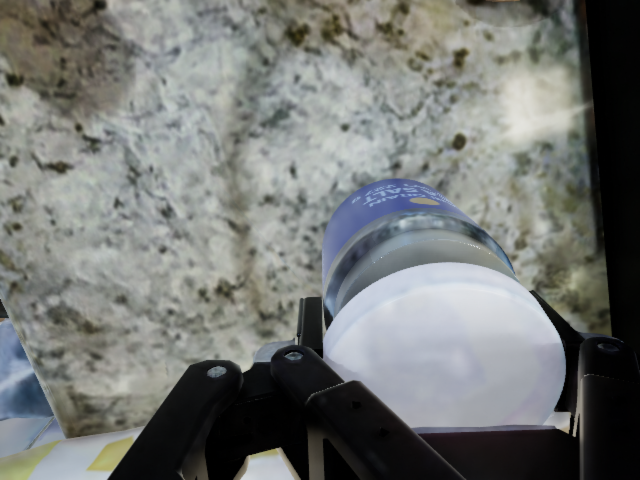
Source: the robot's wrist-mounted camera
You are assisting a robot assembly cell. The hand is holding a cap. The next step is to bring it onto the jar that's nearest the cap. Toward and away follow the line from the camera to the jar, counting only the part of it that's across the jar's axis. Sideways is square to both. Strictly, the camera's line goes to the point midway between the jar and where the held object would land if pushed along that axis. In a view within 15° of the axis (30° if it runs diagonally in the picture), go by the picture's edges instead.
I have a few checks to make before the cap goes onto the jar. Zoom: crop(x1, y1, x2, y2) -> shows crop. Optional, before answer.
crop(210, 140, 550, 480)
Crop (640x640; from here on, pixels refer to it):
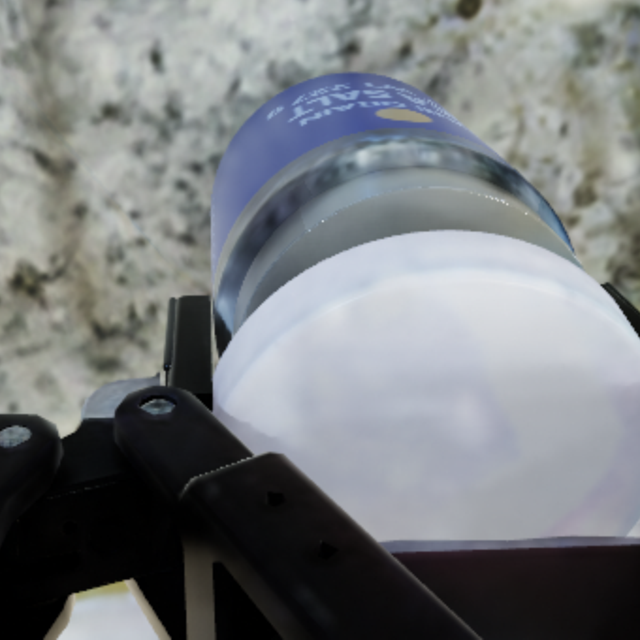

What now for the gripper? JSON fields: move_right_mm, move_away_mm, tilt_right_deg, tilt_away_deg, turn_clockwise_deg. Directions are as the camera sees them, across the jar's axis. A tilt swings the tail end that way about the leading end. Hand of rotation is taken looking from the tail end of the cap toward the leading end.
{"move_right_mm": 3.6, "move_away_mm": -4.6, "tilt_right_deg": 4, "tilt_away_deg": -8, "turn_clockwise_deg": 0}
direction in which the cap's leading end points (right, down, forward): [-0.01, -0.43, 0.91]
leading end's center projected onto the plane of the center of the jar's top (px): (407, 393)
